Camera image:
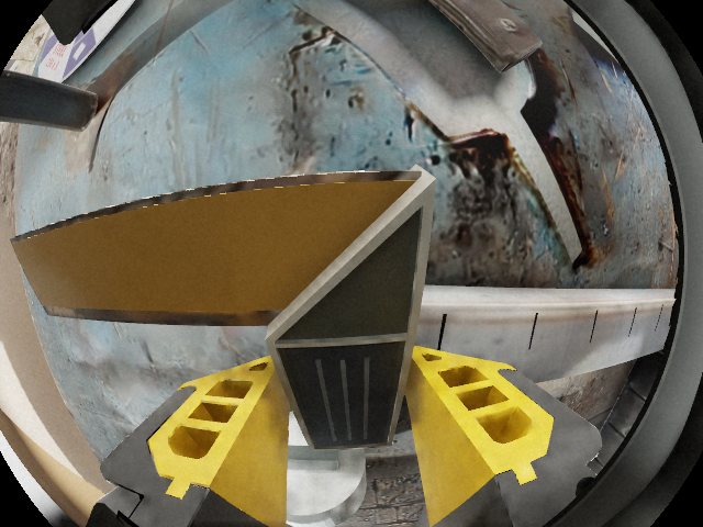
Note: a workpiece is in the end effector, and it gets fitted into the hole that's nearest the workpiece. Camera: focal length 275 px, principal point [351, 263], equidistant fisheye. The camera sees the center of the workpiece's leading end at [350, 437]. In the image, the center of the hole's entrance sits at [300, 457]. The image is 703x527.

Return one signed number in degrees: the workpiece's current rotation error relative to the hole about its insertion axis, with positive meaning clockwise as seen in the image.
-2
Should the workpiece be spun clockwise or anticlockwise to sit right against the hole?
clockwise
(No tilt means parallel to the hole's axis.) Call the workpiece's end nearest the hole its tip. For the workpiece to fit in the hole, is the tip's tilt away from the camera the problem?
Yes
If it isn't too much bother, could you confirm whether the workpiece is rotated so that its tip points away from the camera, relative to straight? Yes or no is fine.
Yes
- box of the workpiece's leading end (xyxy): [310, 422, 391, 450]
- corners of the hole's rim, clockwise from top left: [267, 443], [338, 446], [338, 471], [262, 466]
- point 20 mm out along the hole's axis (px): [293, 441]
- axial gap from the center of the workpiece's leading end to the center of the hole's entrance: 21.4 mm
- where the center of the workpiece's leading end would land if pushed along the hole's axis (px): [352, 454]
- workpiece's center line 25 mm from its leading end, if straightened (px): [346, 410]
